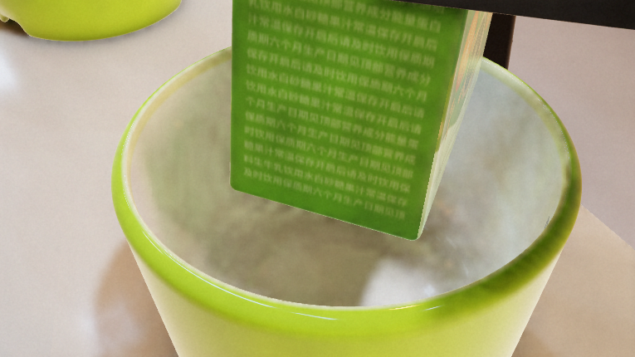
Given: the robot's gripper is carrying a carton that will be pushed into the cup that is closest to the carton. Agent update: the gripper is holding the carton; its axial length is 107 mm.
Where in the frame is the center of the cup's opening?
(344, 141)
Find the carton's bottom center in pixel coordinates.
(363, 131)
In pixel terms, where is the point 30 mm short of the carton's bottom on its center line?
(379, 19)
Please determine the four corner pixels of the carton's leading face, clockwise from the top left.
(323, 43), (477, 81), (417, 246), (226, 191)
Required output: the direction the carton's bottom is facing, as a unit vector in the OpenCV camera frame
[-0.08, 0.76, 0.65]
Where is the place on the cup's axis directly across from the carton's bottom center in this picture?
(344, 128)
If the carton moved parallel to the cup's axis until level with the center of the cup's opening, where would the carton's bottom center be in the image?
(363, 145)
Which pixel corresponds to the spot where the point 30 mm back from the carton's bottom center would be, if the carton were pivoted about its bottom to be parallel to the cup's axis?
(367, 18)
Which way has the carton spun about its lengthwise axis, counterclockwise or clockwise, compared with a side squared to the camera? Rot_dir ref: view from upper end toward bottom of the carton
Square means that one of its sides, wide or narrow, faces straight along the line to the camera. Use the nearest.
clockwise
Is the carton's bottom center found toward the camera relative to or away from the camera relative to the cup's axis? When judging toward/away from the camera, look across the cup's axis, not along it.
toward
